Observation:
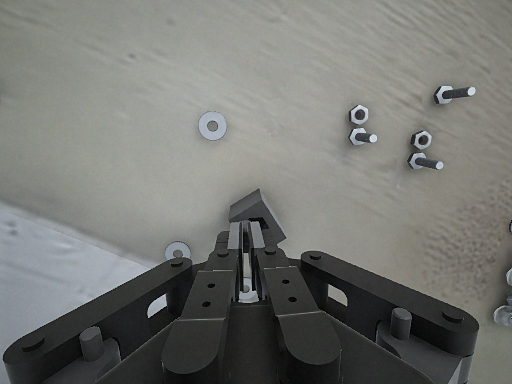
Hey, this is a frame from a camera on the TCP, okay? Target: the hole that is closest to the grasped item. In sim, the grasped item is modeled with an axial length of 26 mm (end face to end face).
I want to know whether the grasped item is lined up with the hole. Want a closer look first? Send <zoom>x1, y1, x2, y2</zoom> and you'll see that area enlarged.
<zoom>180, 170, 280, 270</zoom>
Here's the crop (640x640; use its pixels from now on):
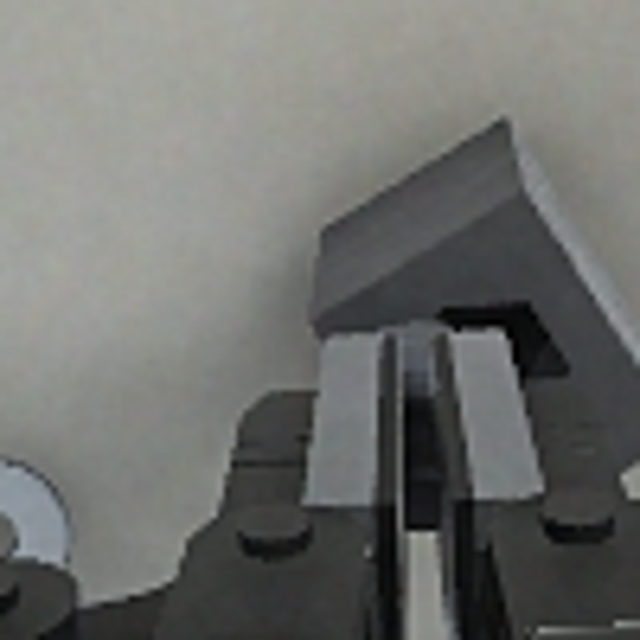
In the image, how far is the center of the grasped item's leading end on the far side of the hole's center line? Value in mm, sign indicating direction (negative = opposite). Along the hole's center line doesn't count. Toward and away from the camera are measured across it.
-3.1
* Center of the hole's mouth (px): (487, 373)
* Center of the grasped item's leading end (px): (416, 379)
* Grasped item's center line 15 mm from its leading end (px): (419, 444)
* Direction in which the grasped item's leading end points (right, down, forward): [-0.06, -0.26, 0.96]
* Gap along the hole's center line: 7.5 mm
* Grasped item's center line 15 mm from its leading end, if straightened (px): (417, 441)
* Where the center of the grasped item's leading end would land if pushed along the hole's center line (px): (415, 351)
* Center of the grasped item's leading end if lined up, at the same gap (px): (490, 402)
